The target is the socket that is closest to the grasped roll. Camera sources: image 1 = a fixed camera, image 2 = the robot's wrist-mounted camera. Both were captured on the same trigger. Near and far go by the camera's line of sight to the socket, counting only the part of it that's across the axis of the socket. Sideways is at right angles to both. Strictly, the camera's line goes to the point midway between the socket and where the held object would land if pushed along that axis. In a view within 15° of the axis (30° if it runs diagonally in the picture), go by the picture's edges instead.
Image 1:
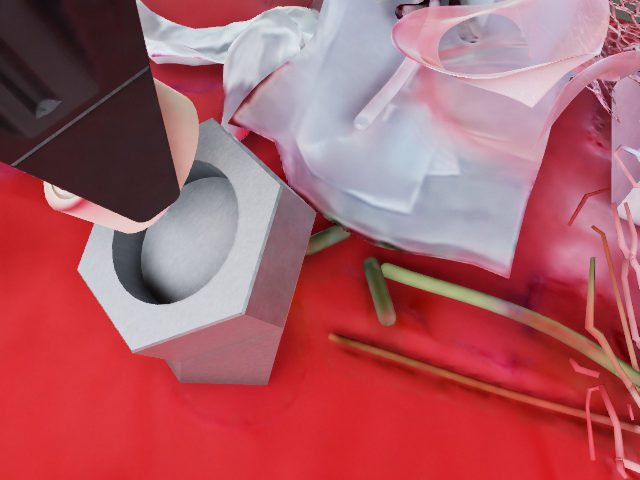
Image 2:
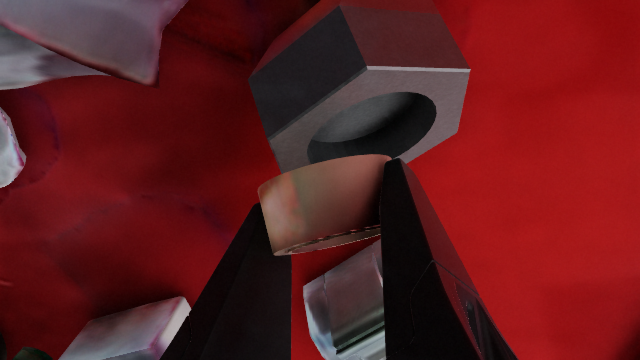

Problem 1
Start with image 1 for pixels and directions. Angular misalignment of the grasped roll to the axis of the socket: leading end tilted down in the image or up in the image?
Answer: Up

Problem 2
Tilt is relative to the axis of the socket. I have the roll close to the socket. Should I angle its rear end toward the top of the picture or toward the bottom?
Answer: Top

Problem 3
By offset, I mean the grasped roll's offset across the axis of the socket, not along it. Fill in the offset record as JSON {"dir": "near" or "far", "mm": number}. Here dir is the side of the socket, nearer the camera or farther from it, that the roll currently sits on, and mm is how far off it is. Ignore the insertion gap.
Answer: {"dir": "far", "mm": 11}

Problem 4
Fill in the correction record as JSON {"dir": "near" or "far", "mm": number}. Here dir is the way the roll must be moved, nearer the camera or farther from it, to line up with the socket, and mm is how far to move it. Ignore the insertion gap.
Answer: {"dir": "near", "mm": 11}

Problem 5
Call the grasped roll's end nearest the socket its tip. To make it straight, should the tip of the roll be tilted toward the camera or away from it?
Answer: The tip should be tilted 13° away from the camera.

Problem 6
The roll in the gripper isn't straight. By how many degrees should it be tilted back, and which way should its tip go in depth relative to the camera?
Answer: 13°, tip away from the camera
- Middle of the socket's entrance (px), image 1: (172,229)
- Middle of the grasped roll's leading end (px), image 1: (152,163)
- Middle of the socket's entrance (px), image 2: (372,136)
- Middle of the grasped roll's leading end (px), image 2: (324,174)
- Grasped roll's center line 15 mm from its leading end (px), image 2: (339,228)
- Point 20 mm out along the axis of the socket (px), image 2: (399,199)
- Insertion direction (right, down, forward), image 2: [-0.30, -0.85, 0.44]
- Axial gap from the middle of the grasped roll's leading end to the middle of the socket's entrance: 7 mm
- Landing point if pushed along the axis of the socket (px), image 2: (316,153)
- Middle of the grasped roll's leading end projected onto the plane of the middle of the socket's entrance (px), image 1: (168,173)

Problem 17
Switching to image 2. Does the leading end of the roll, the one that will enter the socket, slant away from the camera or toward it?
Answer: toward
